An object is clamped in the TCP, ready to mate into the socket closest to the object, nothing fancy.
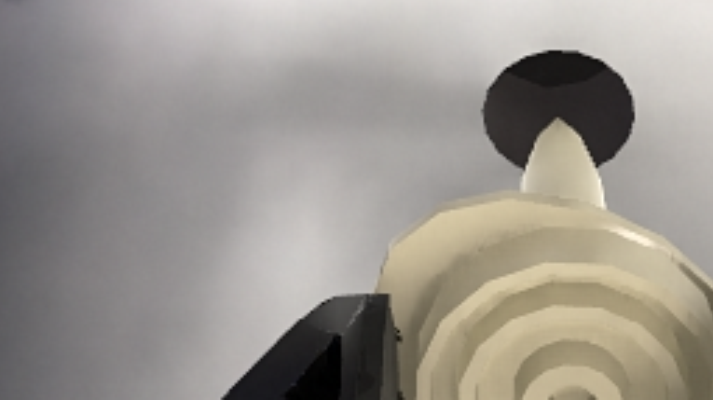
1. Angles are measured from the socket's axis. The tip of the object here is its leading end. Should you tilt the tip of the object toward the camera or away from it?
toward
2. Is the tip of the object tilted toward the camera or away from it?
away
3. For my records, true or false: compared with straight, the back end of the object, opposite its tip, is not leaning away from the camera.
True
